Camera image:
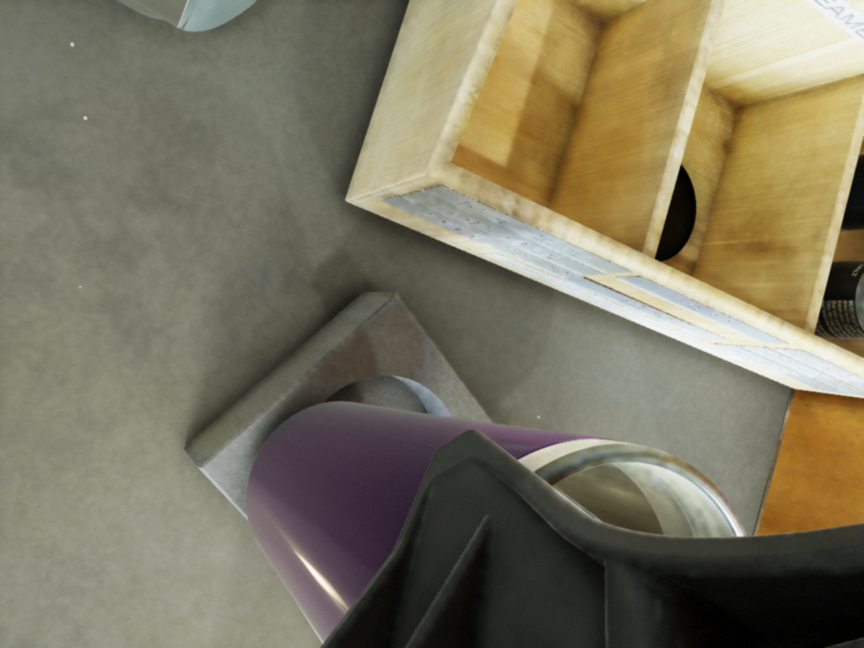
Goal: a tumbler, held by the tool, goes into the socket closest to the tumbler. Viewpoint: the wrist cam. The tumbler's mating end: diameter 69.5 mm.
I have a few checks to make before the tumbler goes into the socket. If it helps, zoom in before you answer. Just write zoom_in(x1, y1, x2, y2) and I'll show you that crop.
zoom_in(70, 128, 590, 648)
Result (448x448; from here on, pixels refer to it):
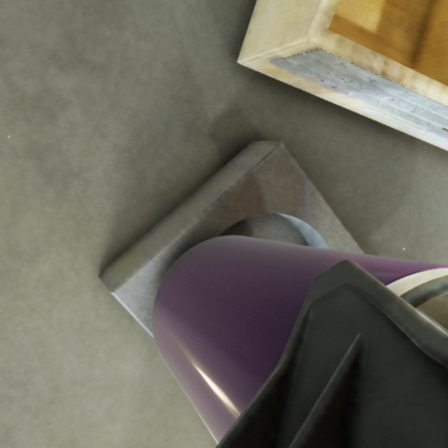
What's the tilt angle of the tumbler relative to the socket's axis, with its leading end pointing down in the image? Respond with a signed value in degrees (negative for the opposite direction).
1.2
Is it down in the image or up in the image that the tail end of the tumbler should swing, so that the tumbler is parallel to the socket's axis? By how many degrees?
1.2 degrees down
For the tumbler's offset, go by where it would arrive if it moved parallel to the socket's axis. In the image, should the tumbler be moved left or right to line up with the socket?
Right
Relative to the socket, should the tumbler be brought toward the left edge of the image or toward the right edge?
It should be brought toward the right edge.
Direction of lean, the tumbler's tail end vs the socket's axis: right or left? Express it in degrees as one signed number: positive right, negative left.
1.0
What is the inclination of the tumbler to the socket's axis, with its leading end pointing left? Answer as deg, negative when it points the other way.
1.0
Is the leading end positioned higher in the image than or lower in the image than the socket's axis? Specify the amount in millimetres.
5.9 mm lower
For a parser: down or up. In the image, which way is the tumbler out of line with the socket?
down
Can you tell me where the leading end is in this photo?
(227, 311)
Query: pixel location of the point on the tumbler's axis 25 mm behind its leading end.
(248, 324)
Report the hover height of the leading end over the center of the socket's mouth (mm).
5.7
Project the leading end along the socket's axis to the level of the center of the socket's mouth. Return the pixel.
(223, 308)
